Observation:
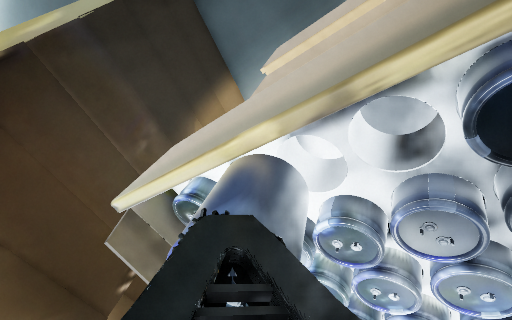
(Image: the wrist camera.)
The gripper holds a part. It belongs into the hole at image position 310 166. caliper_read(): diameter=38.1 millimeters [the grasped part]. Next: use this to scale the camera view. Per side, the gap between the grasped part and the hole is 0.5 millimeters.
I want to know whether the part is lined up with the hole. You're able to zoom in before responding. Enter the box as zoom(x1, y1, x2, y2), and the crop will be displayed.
zoom(140, 10, 450, 320)
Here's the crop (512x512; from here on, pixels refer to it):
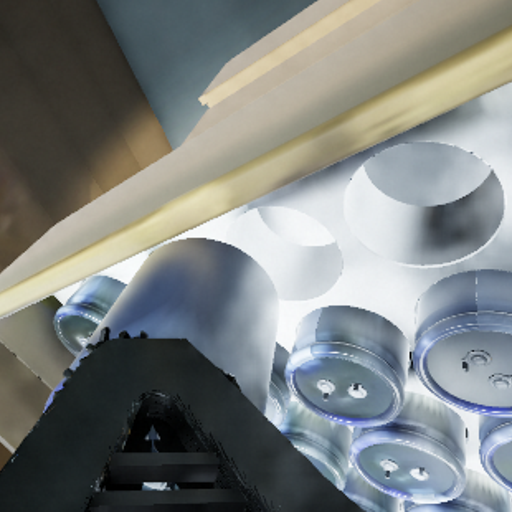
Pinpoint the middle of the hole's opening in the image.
(280, 257)
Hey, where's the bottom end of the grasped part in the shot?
(205, 302)
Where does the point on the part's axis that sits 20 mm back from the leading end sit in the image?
(185, 350)
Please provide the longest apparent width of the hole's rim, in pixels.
120
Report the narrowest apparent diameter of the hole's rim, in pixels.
89
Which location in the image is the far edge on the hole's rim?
(260, 294)
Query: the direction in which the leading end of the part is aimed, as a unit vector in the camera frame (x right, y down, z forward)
[0.24, -0.44, 0.86]
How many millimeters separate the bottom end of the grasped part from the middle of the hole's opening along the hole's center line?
42.4 mm
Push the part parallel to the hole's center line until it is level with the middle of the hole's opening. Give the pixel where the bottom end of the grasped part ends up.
(255, 214)
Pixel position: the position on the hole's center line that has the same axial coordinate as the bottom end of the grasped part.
(239, 351)
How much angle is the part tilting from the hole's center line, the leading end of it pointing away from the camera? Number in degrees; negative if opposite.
14
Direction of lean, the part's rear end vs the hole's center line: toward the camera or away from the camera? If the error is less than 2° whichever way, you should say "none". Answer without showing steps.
toward
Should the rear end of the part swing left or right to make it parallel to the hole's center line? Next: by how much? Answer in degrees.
5° left
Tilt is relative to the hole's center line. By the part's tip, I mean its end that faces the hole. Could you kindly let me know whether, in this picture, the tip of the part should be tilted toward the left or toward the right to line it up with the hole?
The tip should be tilted toward the right.
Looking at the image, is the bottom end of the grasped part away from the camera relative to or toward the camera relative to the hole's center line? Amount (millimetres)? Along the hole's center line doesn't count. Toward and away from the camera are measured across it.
11.6 mm toward
